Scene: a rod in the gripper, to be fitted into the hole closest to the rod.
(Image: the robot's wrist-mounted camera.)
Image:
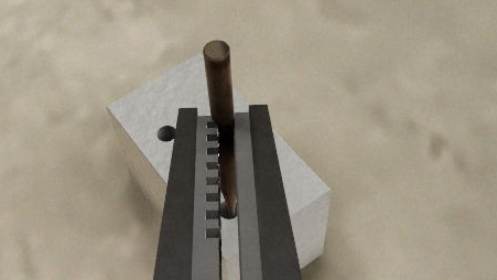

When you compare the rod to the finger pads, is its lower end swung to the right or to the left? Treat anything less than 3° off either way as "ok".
ok
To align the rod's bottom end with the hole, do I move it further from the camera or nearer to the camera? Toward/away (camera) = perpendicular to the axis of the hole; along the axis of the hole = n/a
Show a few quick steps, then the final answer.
Lower end at (232, 214), hole at (229, 209)
Gap along the axis ≈ 0.3 mm
Pushed straight in, it lands at (232, 215)
Its miss has a component of 5.8 px nearer to the camera
Scale that way ≈ 3.6 px/mm
Offset = 5.8 / 3.6 = 1.6 mm
Final answer: further
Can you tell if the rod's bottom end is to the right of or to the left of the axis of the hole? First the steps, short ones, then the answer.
Lower end at (232, 214), hole at (229, 209)
Gap along the axis ≈ 0.3 mm
Pushed straight in, it lands at (232, 215)
Its miss has a component of 2.5 px to the right
Scale that way ≈ 4.06 px/mm
Offset = 2.5 / 4.06 = 0.6 mm
Final answer: right
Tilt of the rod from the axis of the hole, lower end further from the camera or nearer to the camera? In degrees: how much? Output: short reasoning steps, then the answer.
If it were straight, the rod would be seen about 28° from end-on
It's seen about 24° from end-on
Its rear end leans 28 - 24 = 4° nearer to the camera, so its lower end points further from the camera
Final answer: 4° further
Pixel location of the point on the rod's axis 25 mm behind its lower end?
(227, 166)
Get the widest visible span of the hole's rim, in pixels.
22
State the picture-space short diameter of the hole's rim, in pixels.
19
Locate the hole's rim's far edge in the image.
(228, 200)
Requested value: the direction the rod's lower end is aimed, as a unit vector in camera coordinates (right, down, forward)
[0.10, 0.52, 0.85]
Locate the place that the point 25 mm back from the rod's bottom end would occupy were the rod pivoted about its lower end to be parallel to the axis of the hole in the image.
(226, 159)
